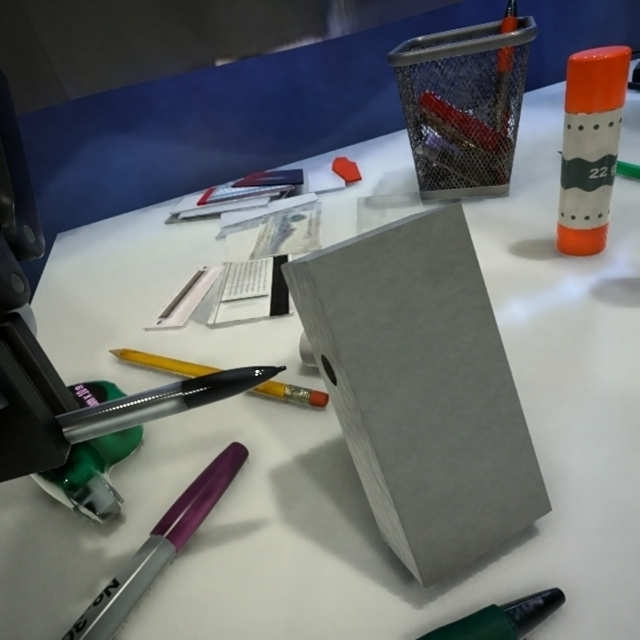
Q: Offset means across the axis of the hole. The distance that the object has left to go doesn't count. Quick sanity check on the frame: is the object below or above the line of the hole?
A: Above

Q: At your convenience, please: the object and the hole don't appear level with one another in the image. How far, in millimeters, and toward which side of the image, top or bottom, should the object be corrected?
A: Toward the bottom, 5.6 mm

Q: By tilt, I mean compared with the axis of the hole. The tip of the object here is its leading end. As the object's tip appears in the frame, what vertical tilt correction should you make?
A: Tip tilted up

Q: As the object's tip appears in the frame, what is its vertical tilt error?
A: Tip tilted down

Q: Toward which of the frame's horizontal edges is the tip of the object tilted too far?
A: Toward the bottom edge

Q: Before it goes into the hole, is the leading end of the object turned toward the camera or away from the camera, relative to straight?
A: toward

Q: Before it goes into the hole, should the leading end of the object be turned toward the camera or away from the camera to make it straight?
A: away

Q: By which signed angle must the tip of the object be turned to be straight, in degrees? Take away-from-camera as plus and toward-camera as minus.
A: +12°
